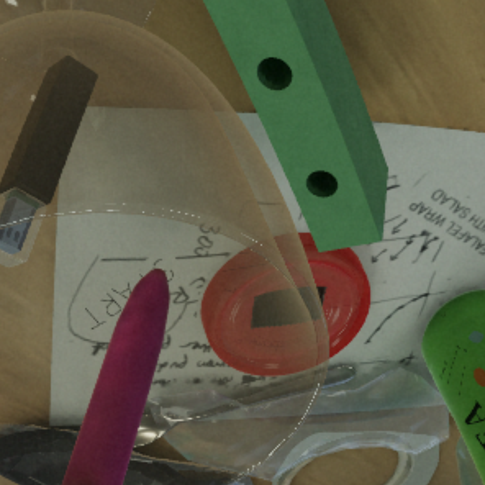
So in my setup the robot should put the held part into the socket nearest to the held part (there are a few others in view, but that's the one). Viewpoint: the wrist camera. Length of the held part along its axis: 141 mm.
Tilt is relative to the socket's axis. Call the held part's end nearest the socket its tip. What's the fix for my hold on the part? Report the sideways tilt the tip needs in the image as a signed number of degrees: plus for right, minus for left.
5°
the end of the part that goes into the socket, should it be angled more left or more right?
right
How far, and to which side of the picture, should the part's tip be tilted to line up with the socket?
5° to the right
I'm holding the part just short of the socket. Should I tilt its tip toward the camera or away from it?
Away from the camera.
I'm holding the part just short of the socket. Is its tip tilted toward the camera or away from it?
Toward the camera.
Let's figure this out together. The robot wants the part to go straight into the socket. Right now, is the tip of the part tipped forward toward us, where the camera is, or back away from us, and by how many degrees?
Forward toward us, 2 degrees.
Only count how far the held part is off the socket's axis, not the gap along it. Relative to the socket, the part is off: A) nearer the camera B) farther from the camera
A
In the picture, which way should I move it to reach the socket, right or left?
right
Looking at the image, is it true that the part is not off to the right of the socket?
Yes
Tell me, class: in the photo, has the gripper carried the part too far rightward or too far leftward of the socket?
It has carried it too far leftward.
